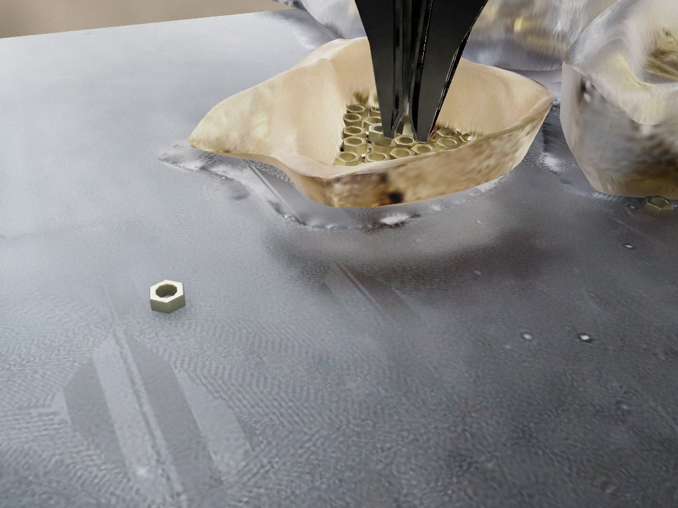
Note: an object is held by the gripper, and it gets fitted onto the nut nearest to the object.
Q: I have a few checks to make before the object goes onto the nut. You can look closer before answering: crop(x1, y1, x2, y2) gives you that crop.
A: crop(360, 90, 460, 190)
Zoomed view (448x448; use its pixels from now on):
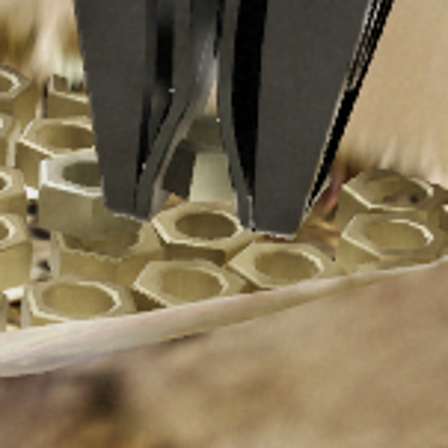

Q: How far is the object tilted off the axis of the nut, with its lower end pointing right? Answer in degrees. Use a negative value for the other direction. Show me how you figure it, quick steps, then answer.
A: Lower end at (202,182)
10 mm back along its center line: (224,48)
If it were straight, that would be at (217,50)
The difference has a component of 6.9 px right
At about 14.21 px/mm, that's 6.9 / 14.21 = 0.5 mm
Its rear end leans asin(0.5 / 10) = 3° that way, so its lower end points left
Answer: -3

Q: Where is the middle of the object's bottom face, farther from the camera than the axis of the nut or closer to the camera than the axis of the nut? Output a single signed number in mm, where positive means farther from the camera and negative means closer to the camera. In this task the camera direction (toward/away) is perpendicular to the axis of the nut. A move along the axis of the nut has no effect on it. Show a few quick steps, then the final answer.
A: Lower end at (202,182), nut at (190,282)
Gap along the axis ≈ 8.2 mm
Pushed straight on, it lands at (191,284)
Its miss has a component of 1.9 px closer to the camera
Scale that way ≈ 6.02 px/mm
Offset = 1.9 / 6.02 = 0.3 mm
Answer: -0.3
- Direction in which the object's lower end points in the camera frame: [-0.09, 0.83, 0.55]
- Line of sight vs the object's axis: 69 deg
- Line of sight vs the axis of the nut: 64 deg
